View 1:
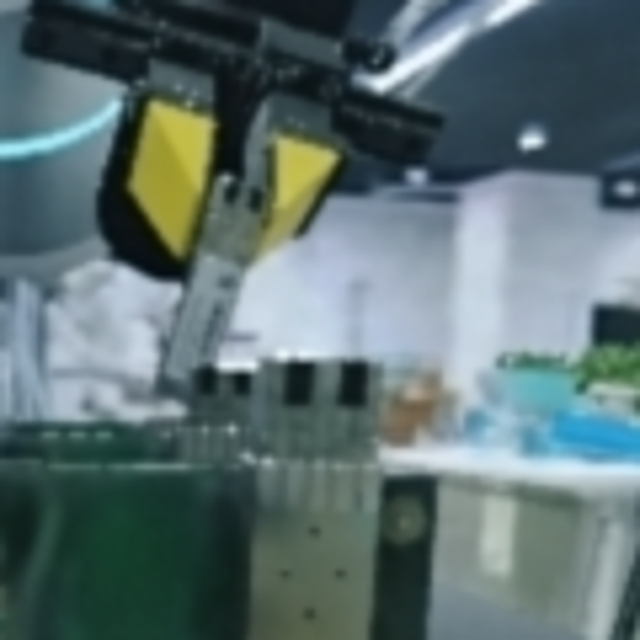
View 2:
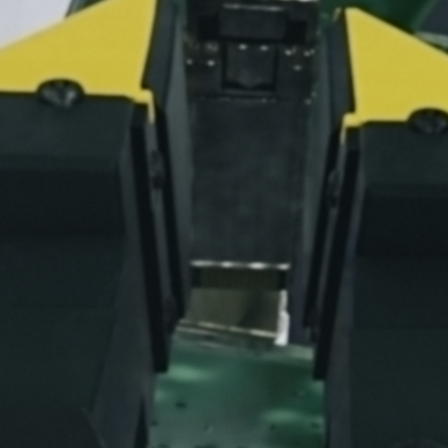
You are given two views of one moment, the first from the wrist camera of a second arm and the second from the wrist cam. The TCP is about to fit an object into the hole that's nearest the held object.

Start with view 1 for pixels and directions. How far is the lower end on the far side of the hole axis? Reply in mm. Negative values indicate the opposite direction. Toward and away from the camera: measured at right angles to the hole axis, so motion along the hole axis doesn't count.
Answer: 1.5
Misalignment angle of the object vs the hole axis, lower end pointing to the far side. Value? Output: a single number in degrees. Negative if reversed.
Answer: 13
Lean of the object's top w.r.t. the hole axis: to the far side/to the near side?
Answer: near side
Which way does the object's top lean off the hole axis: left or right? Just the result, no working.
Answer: right
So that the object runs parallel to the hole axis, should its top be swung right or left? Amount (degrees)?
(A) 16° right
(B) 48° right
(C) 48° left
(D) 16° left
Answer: D
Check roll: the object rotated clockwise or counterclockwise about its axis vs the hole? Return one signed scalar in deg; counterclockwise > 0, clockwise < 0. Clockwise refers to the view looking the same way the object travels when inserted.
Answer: 0
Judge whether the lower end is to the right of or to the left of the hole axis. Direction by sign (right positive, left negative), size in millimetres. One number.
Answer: -0.5
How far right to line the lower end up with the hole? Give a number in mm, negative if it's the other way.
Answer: 0.5
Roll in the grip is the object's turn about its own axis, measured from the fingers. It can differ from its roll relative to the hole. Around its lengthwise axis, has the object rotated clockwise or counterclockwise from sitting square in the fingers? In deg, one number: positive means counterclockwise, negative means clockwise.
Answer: -1
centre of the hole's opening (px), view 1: [176, 416]
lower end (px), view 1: [174, 399]
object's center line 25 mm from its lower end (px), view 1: [204, 307]
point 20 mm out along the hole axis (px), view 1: [179, 339]
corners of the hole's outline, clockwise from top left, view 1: [148, 415], [200, 416], [205, 417], [151, 416]
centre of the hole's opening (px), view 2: [227, 290]
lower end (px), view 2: [238, 289]
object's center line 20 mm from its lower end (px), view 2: [244, 186]
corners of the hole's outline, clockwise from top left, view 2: [177, 246], [283, 264], [278, 335], [169, 318]
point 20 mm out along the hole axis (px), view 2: [271, 229]
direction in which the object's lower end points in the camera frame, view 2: [-0.12, 0.71, 0.70]
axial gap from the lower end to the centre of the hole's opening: 4.4 mm
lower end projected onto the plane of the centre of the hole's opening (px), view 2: [229, 302]
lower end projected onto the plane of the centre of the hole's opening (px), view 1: [174, 416]
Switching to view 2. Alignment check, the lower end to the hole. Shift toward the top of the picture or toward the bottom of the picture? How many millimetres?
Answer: 1.5 mm up
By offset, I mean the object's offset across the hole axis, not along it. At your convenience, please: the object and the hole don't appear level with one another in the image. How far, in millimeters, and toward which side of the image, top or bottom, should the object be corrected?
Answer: Toward the top, 1.5 mm
